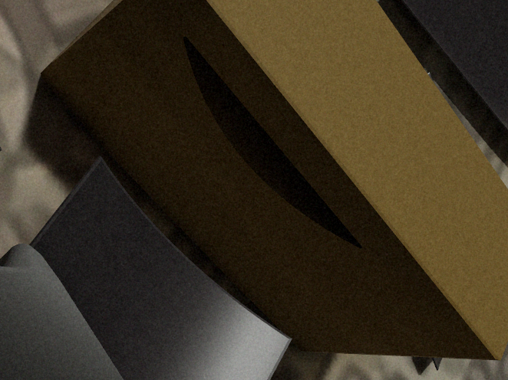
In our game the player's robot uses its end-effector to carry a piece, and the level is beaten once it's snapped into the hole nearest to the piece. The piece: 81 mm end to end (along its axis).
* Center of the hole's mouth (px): (262, 156)
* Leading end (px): (194, 255)
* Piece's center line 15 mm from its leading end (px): (148, 326)
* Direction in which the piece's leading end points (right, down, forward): [0.52, -0.76, 0.39]
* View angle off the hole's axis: 53.6 degrees
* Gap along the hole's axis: 24.1 mm
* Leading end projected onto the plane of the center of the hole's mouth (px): (259, 161)
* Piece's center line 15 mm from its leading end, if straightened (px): (146, 323)
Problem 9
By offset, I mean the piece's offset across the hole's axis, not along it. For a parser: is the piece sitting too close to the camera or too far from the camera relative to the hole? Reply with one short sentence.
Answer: It is too far from the camera.
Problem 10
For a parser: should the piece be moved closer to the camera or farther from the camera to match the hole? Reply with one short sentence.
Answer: It should be moved closer to the camera.
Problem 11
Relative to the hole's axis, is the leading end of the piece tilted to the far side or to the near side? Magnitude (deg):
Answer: 2.7 degrees to the near side
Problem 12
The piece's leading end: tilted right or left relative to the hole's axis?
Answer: Left
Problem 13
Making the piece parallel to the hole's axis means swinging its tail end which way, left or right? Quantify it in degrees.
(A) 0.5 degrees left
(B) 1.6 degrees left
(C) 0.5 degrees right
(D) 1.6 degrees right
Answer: B
